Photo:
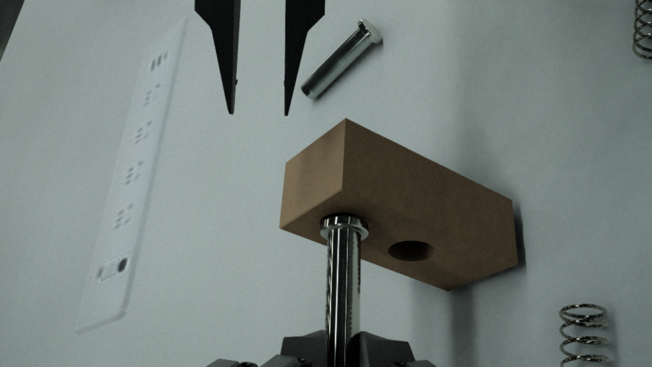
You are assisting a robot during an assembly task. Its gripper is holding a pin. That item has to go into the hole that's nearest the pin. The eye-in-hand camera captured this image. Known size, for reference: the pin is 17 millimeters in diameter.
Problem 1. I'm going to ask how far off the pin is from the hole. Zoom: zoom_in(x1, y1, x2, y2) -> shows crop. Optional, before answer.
zoom_in(200, 107, 460, 367)
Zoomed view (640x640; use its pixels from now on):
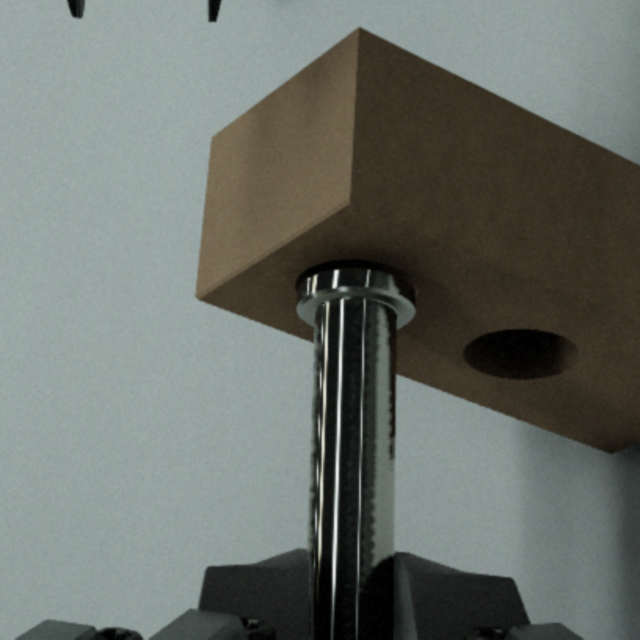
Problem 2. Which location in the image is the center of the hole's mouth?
(356, 289)
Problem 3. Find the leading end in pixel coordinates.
(356, 291)
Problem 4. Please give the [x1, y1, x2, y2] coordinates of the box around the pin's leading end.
[297, 266, 415, 314]
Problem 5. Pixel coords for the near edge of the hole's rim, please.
(357, 259)
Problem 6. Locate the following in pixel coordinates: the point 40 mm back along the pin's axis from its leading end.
(350, 565)
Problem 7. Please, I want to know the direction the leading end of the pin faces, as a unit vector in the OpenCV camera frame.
[0.03, -0.88, 0.46]
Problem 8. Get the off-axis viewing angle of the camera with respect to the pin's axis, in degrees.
66 degrees
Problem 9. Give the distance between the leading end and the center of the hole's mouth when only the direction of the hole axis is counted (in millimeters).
2 mm
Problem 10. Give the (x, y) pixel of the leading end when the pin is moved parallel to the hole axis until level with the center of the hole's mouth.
(357, 276)
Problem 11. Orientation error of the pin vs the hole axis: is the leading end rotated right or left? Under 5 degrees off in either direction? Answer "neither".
neither
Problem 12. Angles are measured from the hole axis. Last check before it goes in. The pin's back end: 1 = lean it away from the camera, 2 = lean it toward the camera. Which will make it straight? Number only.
2
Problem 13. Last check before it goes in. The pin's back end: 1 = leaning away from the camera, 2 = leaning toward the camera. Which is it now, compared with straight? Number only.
1
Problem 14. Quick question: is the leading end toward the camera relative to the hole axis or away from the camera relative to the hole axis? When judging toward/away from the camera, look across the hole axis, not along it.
Toward
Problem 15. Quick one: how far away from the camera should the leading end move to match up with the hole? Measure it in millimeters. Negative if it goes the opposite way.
4
